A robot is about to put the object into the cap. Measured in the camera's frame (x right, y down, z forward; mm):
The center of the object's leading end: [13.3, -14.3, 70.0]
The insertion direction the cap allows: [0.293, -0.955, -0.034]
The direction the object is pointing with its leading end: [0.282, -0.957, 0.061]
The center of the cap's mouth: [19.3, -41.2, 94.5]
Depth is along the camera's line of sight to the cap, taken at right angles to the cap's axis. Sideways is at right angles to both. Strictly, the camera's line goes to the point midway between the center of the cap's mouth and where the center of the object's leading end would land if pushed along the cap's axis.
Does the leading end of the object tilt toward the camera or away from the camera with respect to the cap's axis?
Away
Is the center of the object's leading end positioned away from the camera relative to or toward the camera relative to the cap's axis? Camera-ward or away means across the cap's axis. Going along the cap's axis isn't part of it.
Toward
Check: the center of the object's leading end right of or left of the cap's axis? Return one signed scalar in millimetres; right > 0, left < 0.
4.3
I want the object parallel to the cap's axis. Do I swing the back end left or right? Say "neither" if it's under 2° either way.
neither
